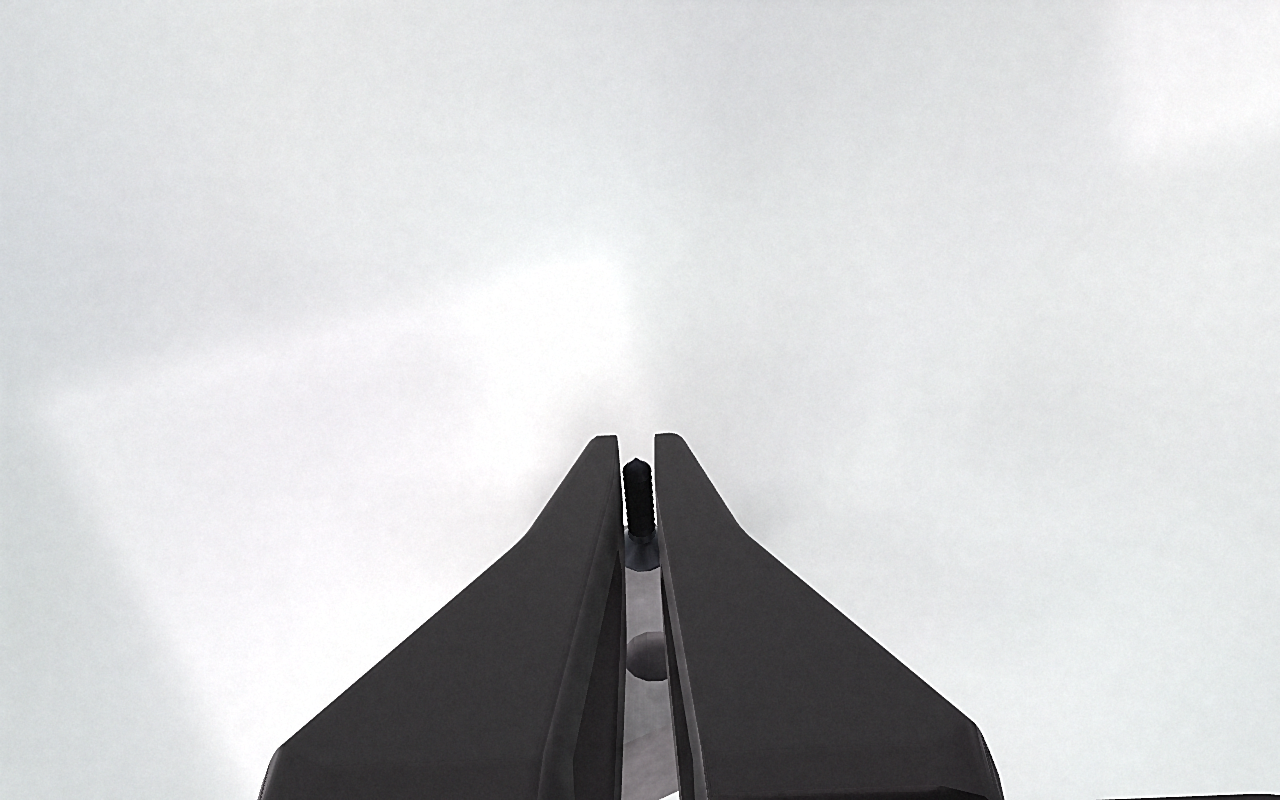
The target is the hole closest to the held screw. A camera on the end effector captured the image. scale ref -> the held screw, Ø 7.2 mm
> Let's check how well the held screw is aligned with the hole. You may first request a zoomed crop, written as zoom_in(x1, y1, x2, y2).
zoom_in(310, 290, 770, 750)
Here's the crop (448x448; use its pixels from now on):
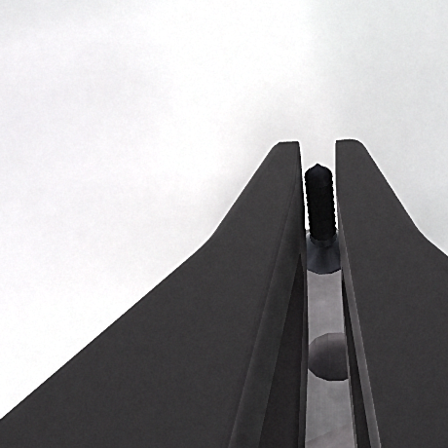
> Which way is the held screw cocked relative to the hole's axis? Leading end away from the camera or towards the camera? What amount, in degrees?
9 degrees away
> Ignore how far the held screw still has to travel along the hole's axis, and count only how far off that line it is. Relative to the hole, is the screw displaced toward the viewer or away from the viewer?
Away from the viewer
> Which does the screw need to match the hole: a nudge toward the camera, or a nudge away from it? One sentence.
It needs a nudge toward the camera.
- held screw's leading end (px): (324, 252)
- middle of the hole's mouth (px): (335, 356)
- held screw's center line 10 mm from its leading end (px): (320, 207)
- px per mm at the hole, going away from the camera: 5.7
